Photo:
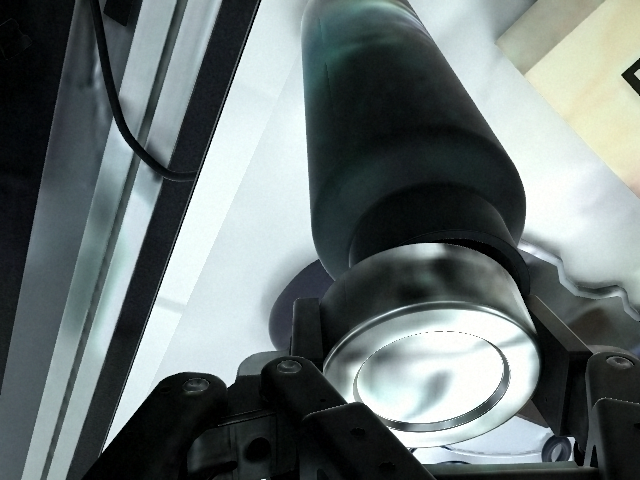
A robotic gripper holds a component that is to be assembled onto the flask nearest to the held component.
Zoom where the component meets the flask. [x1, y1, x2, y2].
[260, 120, 620, 480]
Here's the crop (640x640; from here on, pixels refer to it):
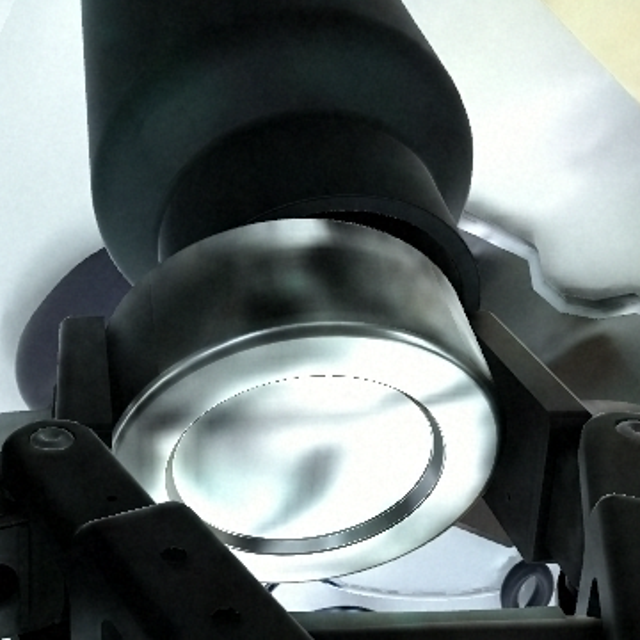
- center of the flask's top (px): (325, 323)
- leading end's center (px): (279, 359)
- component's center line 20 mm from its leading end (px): (302, 461)
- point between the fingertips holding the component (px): (267, 356)
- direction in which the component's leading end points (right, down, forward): [-0.03, -0.61, 0.79]
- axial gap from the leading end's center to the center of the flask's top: 3.1 mm
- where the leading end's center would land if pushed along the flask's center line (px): (275, 345)
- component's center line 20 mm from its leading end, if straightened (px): (304, 458)

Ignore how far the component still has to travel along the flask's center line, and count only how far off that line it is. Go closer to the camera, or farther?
Closer.

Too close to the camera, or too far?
Too far.

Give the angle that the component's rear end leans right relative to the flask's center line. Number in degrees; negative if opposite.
-1
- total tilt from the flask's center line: 2 degrees
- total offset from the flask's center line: 8.6 mm
